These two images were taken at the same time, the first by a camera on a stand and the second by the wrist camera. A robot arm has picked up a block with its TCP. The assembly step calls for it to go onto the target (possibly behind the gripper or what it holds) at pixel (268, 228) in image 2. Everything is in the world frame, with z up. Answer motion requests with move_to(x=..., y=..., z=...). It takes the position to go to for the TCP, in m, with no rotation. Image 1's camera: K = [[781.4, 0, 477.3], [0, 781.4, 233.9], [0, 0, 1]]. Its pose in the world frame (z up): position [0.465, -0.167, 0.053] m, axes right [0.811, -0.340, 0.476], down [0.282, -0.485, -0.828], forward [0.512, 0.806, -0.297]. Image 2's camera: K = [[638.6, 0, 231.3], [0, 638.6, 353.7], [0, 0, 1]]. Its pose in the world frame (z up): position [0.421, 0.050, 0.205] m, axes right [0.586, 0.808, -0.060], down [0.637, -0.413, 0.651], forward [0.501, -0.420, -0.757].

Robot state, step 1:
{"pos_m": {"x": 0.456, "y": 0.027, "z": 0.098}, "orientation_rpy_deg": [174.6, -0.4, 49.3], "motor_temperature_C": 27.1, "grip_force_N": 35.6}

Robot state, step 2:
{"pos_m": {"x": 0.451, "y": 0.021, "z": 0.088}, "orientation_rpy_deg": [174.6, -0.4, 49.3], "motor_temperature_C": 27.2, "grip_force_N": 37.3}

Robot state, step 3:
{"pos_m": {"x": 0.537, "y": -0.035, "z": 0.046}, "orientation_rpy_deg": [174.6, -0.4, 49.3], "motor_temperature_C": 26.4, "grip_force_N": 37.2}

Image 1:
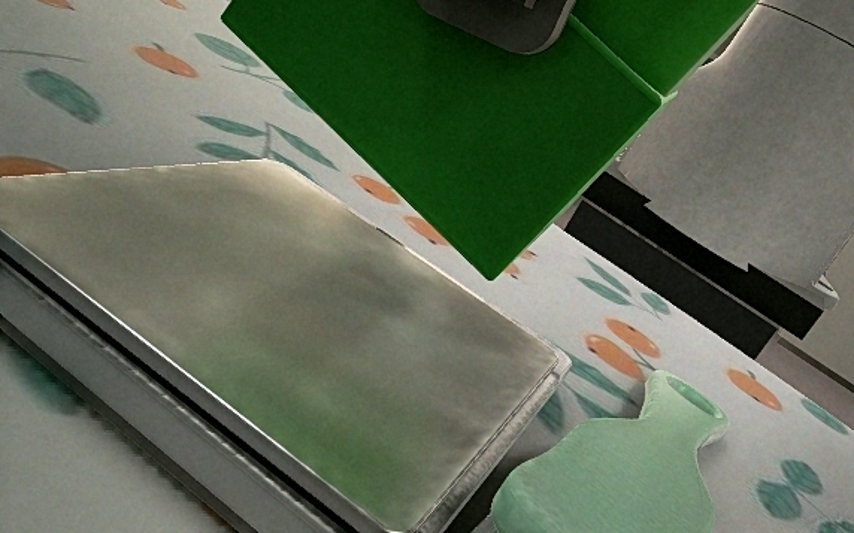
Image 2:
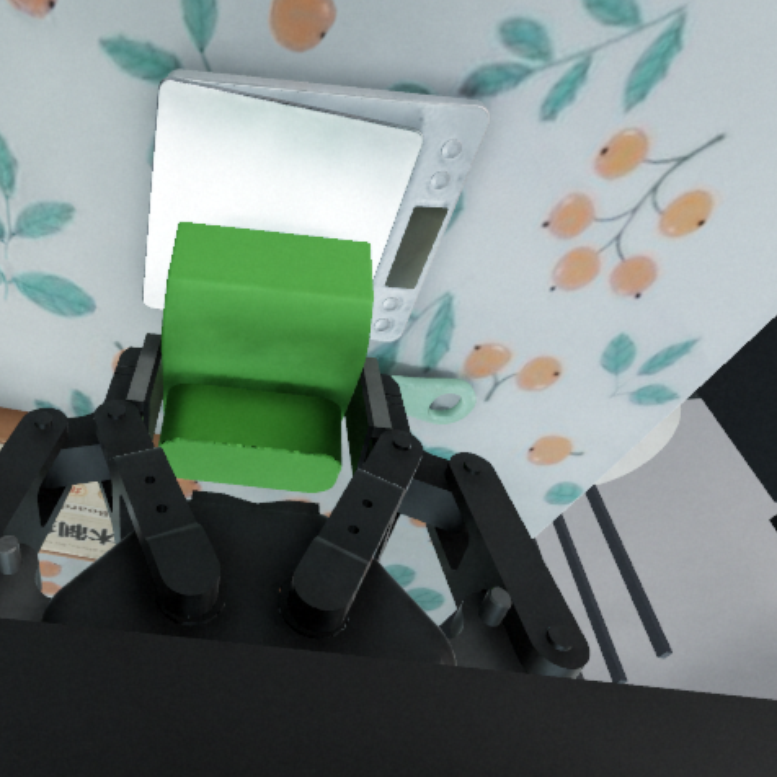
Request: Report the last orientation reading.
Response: [174.6, -0.4, 49.3]
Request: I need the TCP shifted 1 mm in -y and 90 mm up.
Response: move_to(x=0.537, y=-0.036, z=0.136)
